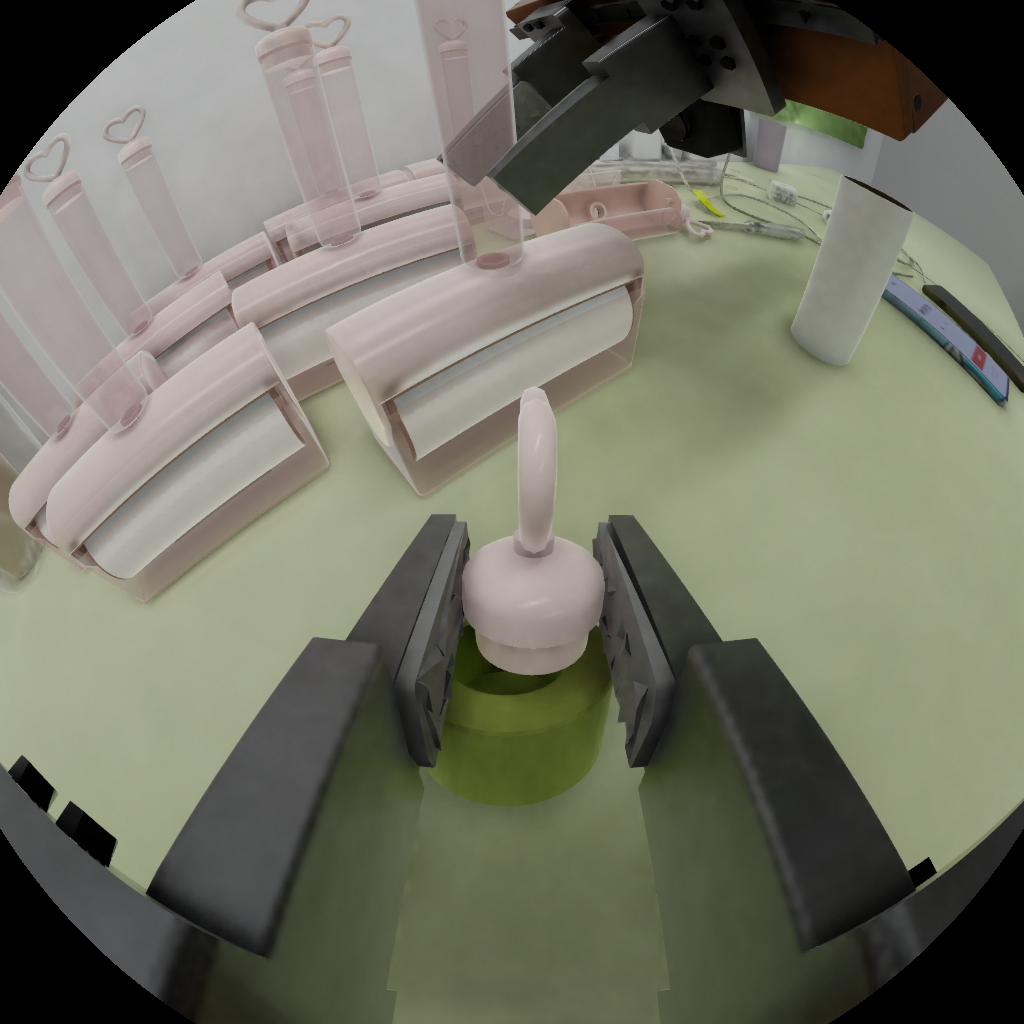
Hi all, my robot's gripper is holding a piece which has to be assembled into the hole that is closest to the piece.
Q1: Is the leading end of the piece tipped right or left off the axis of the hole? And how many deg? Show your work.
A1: Leading end at (531, 636)
30 mm back along its center line: (534, 461)
If it were straight, that would be at (533, 457)
The difference has a component of 1.0 px right
At about 7.28 px/mm, that's 1.0 / 7.28 = 0.1 mm
Its rear end leans asin(0.1 / 30) = 0° that way
So: 0°
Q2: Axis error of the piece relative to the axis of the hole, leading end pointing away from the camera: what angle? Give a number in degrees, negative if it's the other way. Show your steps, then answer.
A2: If it were straight, the piece would be seen about 54° from end-on
It's seen about 50° from end-on
Its rear end leans 54 - 50 = 4° towards the camera, so its leading end points away from the camera
So: 4
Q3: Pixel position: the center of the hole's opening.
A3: (506, 651)
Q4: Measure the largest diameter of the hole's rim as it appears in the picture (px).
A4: 127
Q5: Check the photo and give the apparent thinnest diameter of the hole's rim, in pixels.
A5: 78
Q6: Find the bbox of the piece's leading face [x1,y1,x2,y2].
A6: [476, 604, 587, 675]
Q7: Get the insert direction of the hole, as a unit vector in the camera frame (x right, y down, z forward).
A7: [0.01, 0.94, 0.33]
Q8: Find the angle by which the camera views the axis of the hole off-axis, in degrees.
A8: 52
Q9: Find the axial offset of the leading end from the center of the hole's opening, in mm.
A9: 5.7
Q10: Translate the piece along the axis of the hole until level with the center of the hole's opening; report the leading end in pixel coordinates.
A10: (531, 661)
